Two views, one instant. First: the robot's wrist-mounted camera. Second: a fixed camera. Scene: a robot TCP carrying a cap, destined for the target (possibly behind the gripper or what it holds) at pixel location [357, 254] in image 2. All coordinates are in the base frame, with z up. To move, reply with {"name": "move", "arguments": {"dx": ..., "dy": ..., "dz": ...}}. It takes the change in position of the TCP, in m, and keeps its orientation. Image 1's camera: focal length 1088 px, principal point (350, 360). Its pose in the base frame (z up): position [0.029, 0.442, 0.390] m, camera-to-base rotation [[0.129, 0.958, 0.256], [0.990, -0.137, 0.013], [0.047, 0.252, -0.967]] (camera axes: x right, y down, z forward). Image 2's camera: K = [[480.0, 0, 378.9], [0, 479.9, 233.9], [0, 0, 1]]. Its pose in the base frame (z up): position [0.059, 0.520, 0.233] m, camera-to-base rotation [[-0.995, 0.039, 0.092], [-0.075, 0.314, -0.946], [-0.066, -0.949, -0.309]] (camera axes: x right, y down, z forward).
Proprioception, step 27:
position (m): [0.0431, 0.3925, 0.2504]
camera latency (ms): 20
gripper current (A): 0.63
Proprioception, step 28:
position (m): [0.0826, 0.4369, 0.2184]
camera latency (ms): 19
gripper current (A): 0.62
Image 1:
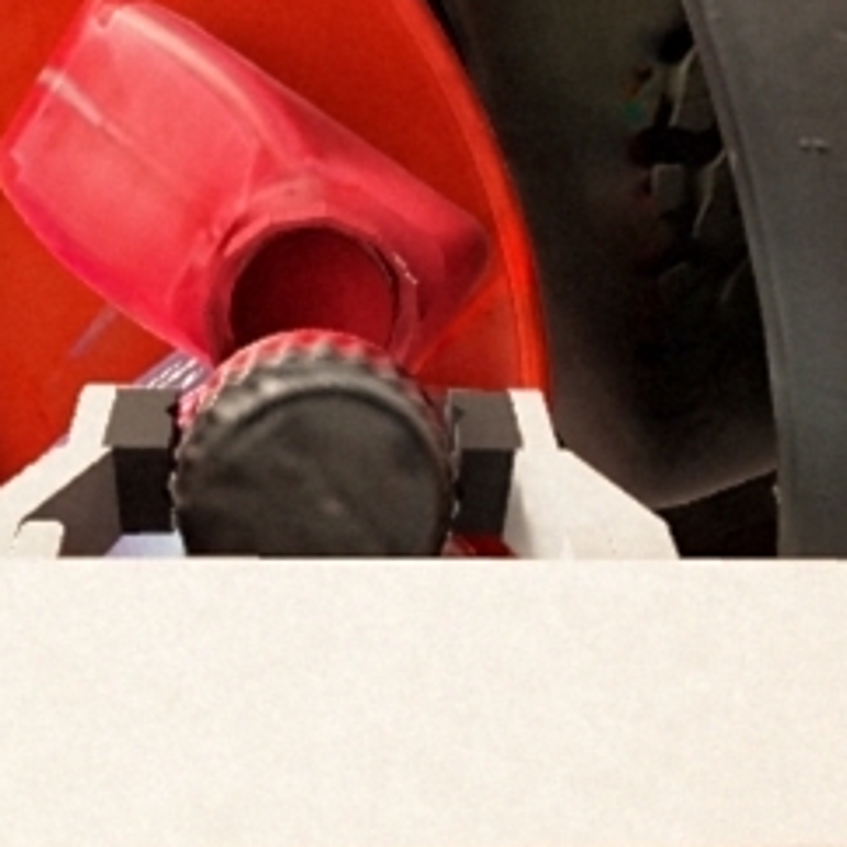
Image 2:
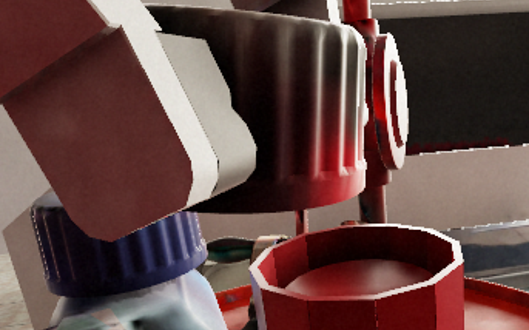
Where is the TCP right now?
[0.0826, 0.4369, 0.2184]
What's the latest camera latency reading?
19 ms
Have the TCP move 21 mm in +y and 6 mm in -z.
{"name": "move", "arguments": {"dx": 0.0000, "dy": 0.0210, "dz": -0.0060}}
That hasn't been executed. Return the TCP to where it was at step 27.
{"name": "move", "arguments": {"dx": -0.0395, "dy": -0.0444, "dz": 0.0320}}
